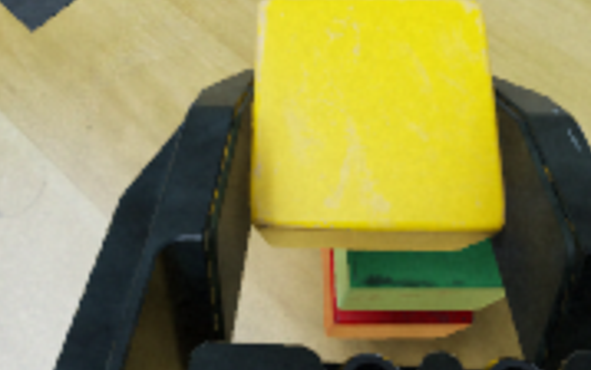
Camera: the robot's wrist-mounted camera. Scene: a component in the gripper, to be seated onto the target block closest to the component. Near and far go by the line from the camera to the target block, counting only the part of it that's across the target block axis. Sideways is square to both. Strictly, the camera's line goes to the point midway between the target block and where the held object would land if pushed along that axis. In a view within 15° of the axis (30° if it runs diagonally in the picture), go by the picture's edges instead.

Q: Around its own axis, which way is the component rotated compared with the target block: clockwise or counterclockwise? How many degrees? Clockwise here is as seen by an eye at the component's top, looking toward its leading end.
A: 1° clockwise

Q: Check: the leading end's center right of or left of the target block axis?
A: left

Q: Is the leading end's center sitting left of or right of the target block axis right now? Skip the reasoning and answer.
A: left

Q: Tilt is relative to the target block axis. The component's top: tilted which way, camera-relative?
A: Toward the camera.

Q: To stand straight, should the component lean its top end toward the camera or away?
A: away

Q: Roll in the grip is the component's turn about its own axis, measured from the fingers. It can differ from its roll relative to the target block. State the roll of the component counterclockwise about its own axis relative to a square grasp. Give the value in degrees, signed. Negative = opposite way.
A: +1

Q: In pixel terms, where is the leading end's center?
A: (359, 155)

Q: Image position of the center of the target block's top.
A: (428, 199)

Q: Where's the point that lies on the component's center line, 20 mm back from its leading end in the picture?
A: (365, 133)

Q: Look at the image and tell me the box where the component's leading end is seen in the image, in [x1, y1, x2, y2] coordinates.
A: [266, 70, 457, 252]

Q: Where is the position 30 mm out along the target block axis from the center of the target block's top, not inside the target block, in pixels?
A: (458, 156)

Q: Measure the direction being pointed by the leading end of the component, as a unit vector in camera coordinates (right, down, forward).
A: [0.04, 0.39, 0.92]

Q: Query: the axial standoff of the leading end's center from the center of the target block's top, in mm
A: 16.2

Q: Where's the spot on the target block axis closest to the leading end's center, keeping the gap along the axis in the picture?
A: (442, 178)
